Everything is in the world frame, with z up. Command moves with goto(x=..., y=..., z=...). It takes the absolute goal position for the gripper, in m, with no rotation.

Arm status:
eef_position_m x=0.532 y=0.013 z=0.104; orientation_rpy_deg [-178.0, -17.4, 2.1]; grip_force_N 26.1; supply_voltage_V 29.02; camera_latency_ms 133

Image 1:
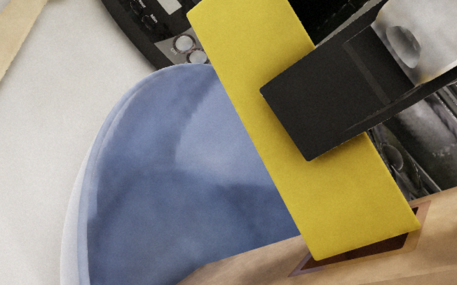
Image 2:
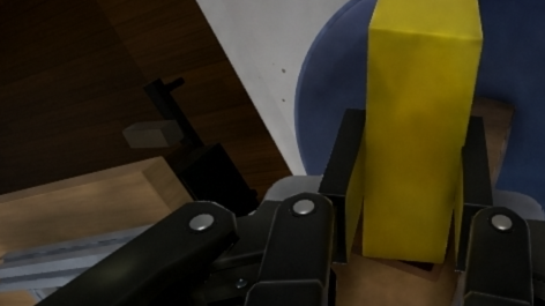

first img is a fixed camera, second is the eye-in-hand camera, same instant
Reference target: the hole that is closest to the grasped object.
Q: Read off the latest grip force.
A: 26.1 N
